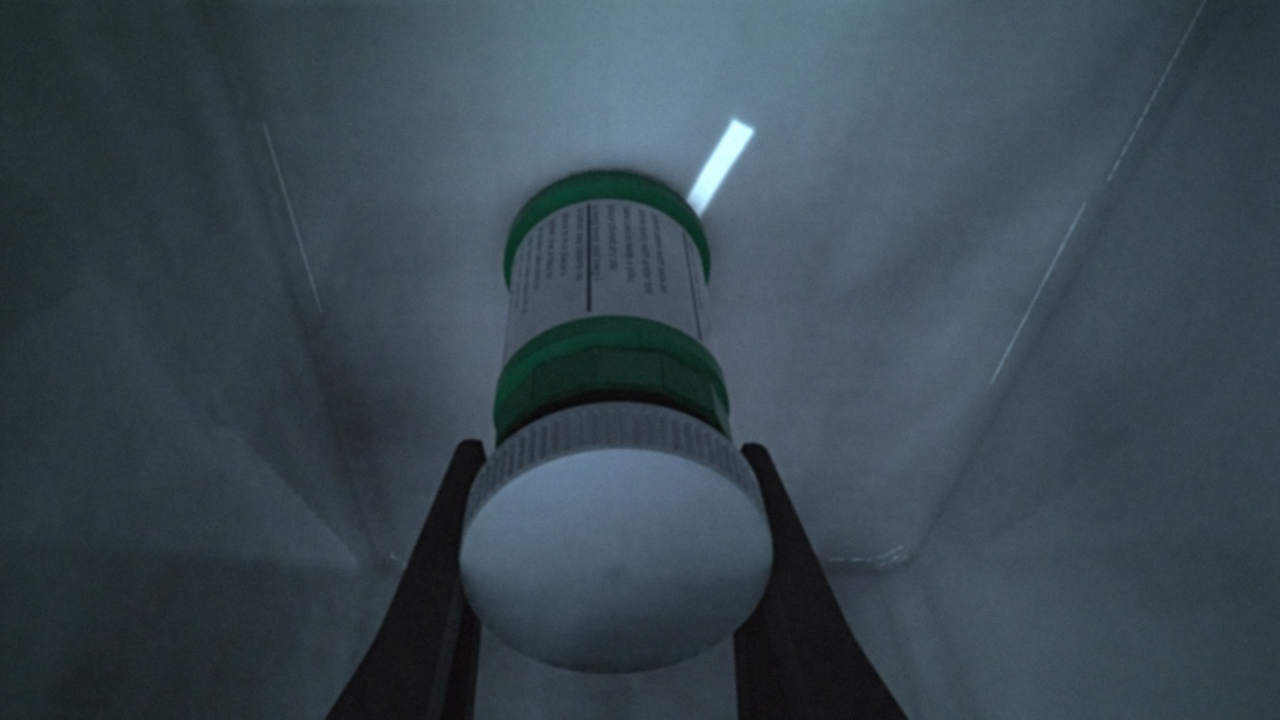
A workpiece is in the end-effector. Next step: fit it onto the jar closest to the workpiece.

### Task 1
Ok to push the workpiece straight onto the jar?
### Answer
No. Swing the workpiece's tail end 13.3 deg farther from the camera, pivoting on its leading end. Shift the workpiece 2 mm closer to the camera. Then push it straight on.
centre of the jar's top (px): (613, 464)
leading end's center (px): (615, 524)
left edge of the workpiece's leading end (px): (467, 531)
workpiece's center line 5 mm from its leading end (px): (616, 550)
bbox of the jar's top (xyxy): [493, 381, 732, 531]
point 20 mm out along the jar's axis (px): (617, 588)
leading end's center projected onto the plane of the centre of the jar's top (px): (614, 471)
